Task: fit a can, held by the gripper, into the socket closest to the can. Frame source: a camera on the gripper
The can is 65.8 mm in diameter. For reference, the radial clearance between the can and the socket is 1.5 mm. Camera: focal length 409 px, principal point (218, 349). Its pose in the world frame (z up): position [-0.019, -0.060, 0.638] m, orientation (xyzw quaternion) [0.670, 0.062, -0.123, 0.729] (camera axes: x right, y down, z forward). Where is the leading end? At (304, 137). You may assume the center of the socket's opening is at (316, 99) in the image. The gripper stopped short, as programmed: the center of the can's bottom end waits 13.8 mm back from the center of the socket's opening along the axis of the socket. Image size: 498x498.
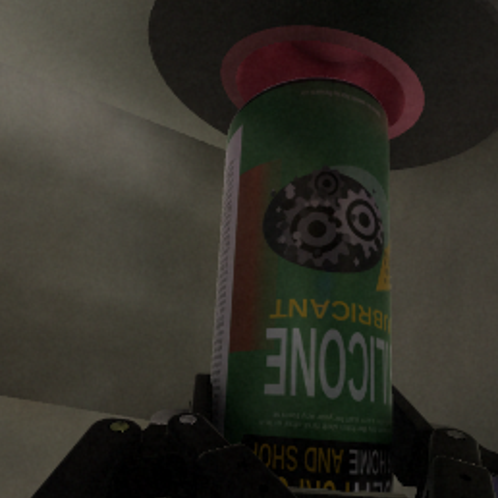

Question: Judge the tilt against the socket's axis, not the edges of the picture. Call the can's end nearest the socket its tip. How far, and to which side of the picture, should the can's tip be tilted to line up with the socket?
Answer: 12.0° to the right

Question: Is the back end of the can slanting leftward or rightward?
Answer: It slants rightward.

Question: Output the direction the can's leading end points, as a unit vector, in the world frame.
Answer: [-0.21, -0.26, -0.94]

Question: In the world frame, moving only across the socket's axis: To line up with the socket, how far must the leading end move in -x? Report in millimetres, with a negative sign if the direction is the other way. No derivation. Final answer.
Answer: -0.8

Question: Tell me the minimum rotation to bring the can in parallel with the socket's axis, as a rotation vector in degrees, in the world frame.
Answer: [15, -12, 0]

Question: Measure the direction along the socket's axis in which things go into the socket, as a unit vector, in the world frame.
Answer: [0.00, 0.00, -1.00]

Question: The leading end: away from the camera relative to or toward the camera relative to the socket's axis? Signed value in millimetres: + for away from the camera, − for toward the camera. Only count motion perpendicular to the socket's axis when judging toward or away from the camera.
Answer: 4.0

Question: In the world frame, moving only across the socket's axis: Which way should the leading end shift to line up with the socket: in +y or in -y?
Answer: +y

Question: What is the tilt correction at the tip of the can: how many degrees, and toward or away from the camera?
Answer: 15.3° toward the camera

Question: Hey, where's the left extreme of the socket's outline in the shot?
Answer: (236, 81)

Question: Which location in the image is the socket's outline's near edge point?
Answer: (332, 43)

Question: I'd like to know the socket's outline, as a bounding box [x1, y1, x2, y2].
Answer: [236, 40, 404, 140]

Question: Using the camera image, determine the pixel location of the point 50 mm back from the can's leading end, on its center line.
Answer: (301, 247)

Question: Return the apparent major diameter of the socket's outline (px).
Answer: 171 px

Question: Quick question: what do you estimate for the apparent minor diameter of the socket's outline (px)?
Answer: 96 px

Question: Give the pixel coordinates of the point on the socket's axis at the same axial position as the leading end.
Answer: (307, 133)

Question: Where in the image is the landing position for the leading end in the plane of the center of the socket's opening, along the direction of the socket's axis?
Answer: (313, 104)
